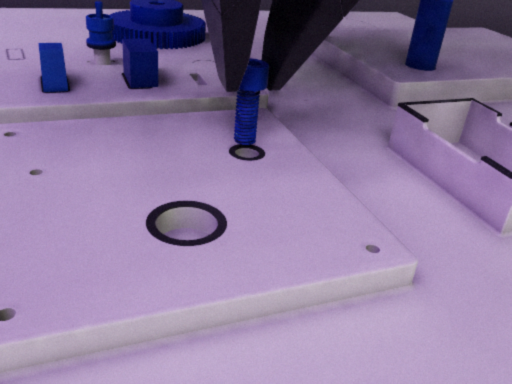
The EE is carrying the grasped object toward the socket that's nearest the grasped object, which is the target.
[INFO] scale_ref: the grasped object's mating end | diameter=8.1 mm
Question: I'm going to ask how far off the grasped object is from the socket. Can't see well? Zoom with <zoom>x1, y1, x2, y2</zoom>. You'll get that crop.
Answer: <zoom>190, 70, 330, 210</zoom>
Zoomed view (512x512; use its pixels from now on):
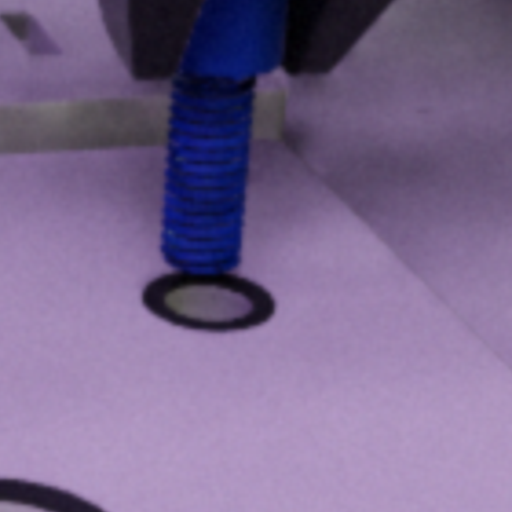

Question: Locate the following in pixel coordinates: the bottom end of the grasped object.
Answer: x=199, y=257

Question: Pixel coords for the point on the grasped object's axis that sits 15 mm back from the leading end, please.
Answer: x=211, y=112

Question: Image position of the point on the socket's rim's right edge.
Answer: x=254, y=304

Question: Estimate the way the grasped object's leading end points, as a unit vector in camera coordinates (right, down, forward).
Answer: [-0.08, 0.88, 0.47]

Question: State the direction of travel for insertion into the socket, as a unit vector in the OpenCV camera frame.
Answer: [-0.09, 0.86, 0.51]

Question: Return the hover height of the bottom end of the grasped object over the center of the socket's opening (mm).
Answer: 1.6

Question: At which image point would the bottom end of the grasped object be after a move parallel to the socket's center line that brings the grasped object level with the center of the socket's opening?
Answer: x=198, y=272

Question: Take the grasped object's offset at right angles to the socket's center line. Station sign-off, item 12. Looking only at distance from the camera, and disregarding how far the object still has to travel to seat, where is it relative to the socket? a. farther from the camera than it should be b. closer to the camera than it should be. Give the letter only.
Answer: a

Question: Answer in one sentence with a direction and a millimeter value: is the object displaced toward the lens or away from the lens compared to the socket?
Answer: It is displaced 6.1 mm away from the lens.

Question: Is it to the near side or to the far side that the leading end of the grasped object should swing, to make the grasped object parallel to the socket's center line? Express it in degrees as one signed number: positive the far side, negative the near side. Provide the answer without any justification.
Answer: 2
